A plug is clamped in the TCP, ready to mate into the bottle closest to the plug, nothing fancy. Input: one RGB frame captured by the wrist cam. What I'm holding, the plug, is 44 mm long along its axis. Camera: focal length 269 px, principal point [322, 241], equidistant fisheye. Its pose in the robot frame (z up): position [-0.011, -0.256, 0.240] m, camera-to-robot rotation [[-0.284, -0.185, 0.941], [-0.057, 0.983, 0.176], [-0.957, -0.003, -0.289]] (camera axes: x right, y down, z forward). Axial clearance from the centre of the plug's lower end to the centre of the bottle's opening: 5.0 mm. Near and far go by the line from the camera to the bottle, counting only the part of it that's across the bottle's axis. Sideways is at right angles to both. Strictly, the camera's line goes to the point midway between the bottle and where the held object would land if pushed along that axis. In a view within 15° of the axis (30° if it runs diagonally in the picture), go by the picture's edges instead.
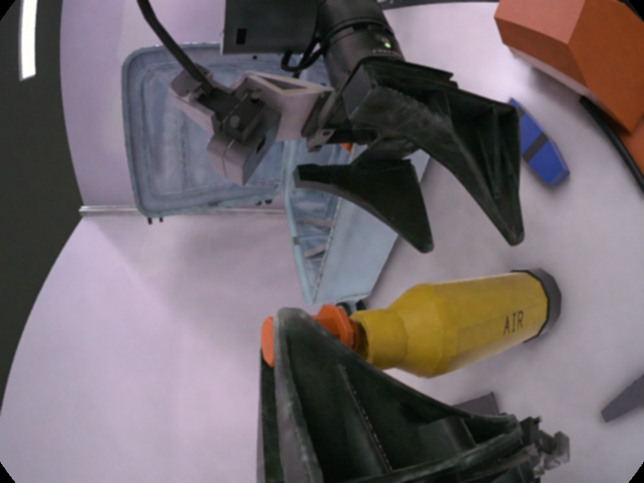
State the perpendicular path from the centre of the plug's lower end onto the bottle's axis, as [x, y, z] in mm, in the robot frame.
[-2.9, 4.3, 0.0]
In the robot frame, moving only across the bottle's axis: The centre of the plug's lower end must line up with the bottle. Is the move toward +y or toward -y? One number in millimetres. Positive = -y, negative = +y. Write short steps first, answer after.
Move toward the bottom of the picture ≈ 5.2 mm, along [-0.55, 0.84, 0.00]
Move further from the camera ≈ -0.1 mm, along [0.84, 0.55, 0.00]
y: 5.2 × 0.84 + -0.1 × 0.55 = 4.3 mm
Final answer: -4.3
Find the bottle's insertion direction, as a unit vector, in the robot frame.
[0.00, 0.00, -1.00]
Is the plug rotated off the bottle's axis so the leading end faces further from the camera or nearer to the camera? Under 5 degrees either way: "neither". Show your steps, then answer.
If it were straight, the plug would be seen about 69° from end-on
It's seen about 56° from end-on
Its back end leans 69 - 56 = 13° nearer to the camera, so its leading end points further from the camera
Final answer: further
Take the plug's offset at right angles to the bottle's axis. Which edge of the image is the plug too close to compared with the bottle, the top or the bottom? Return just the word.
top
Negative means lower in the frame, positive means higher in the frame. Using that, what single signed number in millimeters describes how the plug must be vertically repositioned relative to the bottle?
-5.2 mm
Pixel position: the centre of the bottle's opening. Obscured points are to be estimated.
[358, 343]
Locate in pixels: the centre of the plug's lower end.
[348, 335]
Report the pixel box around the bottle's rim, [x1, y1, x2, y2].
[349, 321, 368, 365]
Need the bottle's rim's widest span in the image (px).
45
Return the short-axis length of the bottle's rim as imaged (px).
18
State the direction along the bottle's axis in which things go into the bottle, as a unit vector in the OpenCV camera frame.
[0.96, 0.00, 0.29]
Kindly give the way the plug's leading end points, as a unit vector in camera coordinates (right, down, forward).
[0.87, 0.09, 0.48]
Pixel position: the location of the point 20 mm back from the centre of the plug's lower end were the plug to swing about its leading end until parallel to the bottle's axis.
[311, 339]
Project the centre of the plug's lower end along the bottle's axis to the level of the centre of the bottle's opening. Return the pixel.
[356, 334]
